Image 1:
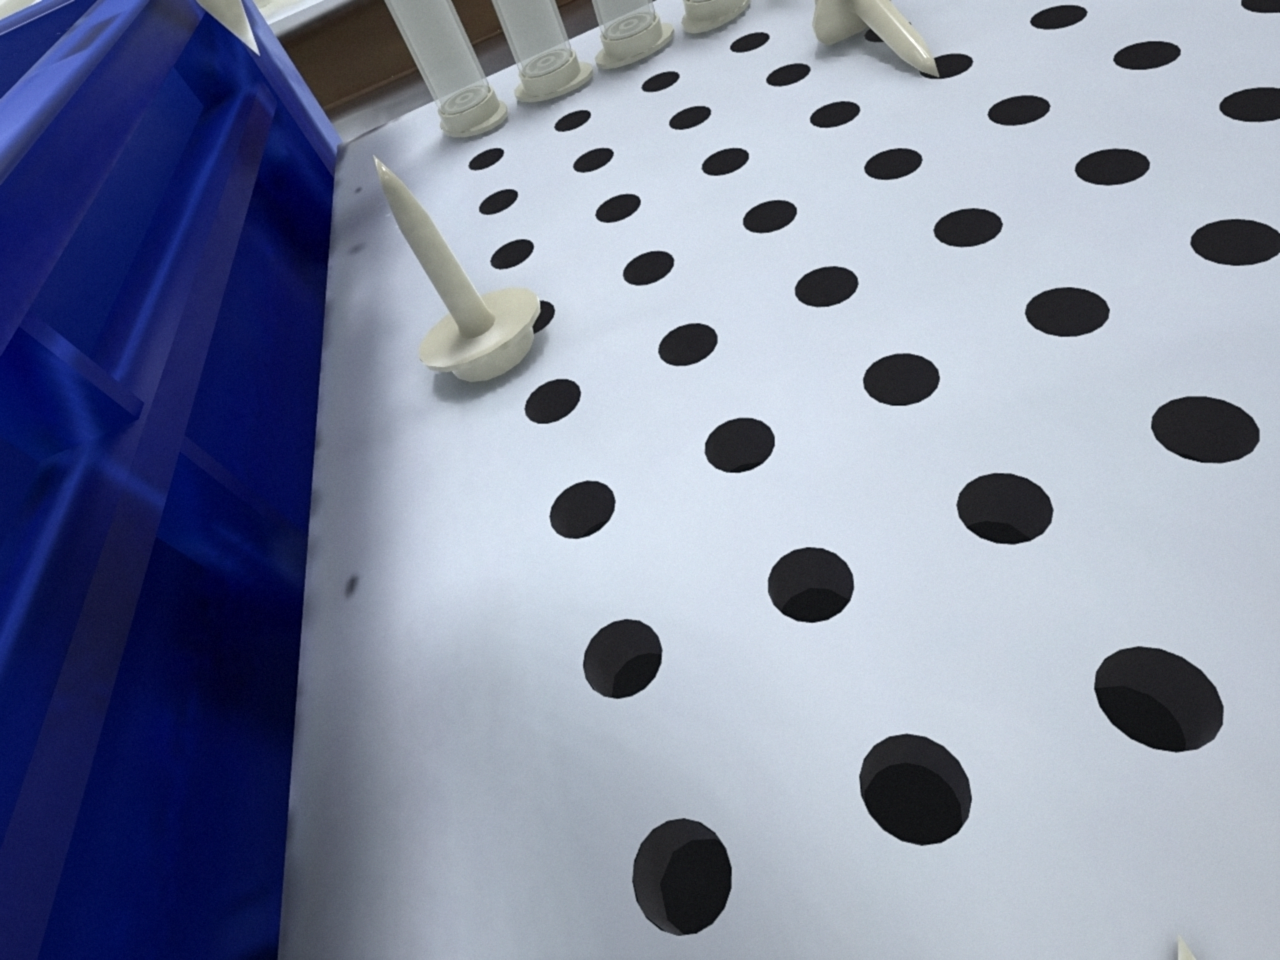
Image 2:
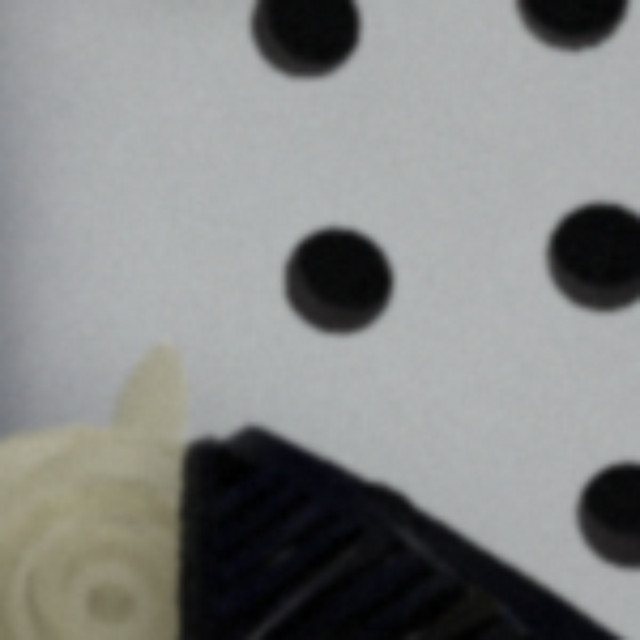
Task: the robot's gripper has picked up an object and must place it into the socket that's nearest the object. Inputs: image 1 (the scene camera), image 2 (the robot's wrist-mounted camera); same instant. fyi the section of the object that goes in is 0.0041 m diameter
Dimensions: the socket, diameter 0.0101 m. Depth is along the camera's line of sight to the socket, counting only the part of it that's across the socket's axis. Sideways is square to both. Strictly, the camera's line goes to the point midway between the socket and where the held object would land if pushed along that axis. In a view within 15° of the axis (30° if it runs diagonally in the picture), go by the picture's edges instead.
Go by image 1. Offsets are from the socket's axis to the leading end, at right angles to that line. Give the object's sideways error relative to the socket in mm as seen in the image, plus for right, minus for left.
-3 mm

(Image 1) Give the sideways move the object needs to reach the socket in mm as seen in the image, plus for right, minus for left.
+3 mm

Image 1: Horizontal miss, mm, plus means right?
-3 mm

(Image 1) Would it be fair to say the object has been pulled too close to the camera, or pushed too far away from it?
pushed

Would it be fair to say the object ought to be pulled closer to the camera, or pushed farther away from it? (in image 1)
pulled

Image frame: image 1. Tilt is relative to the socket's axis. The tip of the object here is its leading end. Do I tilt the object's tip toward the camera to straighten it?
Yes.

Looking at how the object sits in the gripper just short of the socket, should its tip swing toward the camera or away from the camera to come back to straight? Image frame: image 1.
Its tip should swing 12.8° toward the camera.

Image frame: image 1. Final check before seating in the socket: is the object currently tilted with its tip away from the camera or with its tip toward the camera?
It is tilted with its tip 12.8° away from the camera.
